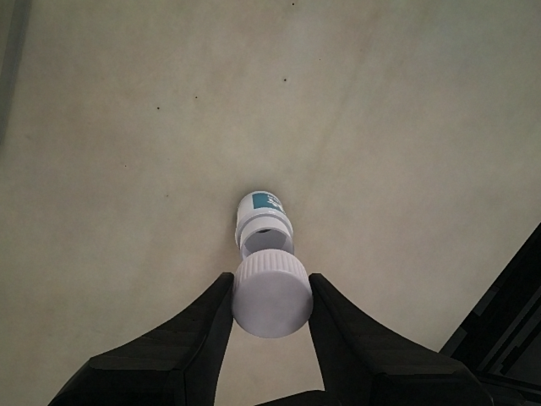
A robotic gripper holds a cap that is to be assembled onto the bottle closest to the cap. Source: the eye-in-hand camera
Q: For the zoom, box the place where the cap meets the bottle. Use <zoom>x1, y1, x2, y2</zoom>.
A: <zoom>200, 180, 350, 330</zoom>
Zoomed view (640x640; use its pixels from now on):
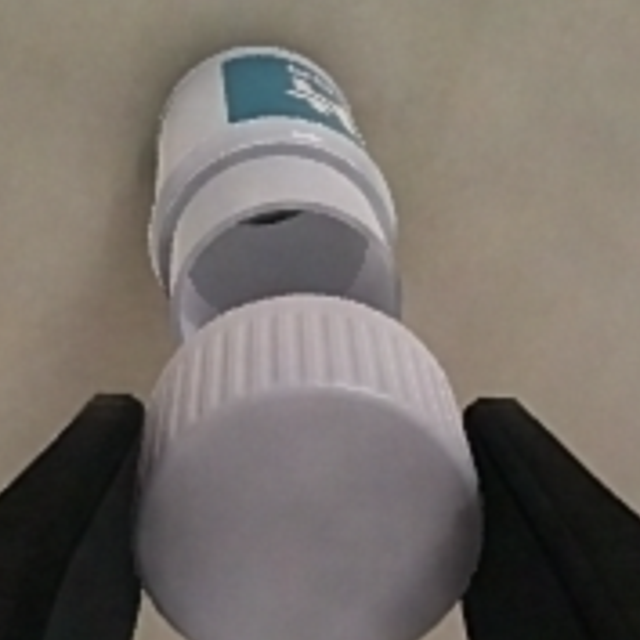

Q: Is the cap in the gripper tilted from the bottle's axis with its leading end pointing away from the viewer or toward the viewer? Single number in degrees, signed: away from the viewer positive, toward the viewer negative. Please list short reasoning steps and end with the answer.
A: If it were straight, the cap would be seen about 36° from end-on
It's seen about 34° from end-on
Its back end leans 36 - 34 = 2° toward the viewer, so its leading end points away from the viewer
So: 2

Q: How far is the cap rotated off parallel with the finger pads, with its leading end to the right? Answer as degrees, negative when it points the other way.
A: -2

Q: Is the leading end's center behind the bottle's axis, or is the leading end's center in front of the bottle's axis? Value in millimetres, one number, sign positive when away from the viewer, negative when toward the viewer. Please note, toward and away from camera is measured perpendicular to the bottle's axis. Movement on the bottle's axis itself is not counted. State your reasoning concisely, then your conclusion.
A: Leading end at (301, 432), bottle at (288, 308)
Gap along the axis ≈ 19.6 mm
Pushed straight on, it lands at (285, 344)
Its miss has a component of 34.1 px away from the viewer
Scale that way ≈ 6.68 px/mm
Offset = 34.1 / 6.68 = 5.1 mm
So: 5.1

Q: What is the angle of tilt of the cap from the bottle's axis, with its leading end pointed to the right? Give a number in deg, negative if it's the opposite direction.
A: 4

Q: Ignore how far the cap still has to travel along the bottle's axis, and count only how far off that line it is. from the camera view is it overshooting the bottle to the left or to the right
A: to the left

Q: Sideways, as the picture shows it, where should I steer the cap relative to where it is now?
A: Further right
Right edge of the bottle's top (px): (403, 286)
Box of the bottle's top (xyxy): [170, 200, 402, 410]
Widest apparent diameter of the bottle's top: 234 px
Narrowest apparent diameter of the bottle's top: 207 px
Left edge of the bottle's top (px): (171, 331)
